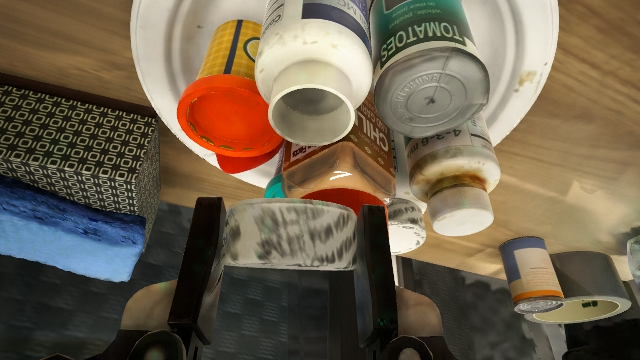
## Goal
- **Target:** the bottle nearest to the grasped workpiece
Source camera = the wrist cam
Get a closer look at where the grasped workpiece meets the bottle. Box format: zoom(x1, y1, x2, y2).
zoom(120, 20, 430, 330)
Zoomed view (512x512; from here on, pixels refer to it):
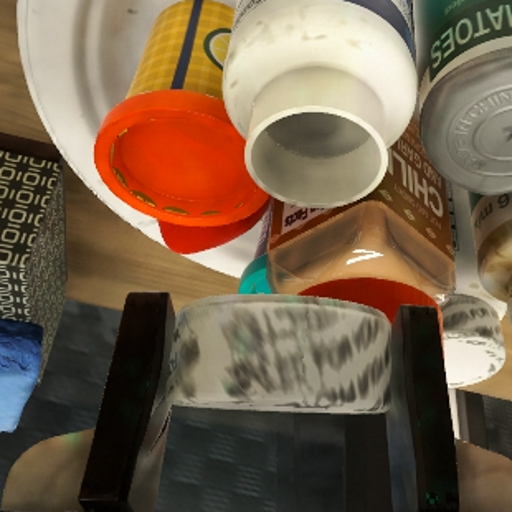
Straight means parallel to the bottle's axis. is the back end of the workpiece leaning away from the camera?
yes
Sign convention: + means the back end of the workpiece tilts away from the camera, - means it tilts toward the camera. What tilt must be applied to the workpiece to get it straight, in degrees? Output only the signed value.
-20
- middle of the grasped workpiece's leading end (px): (286, 312)
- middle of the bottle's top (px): (316, 162)
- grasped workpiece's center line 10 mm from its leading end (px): (282, 367)
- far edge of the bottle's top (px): (312, 209)
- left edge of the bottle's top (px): (243, 157)
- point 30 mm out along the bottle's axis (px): (310, 276)
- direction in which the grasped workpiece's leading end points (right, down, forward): [0.04, -0.97, 0.26]
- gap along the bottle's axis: 38.1 mm
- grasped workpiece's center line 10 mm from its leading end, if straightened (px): (282, 362)
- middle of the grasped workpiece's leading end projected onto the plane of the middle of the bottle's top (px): (296, 161)
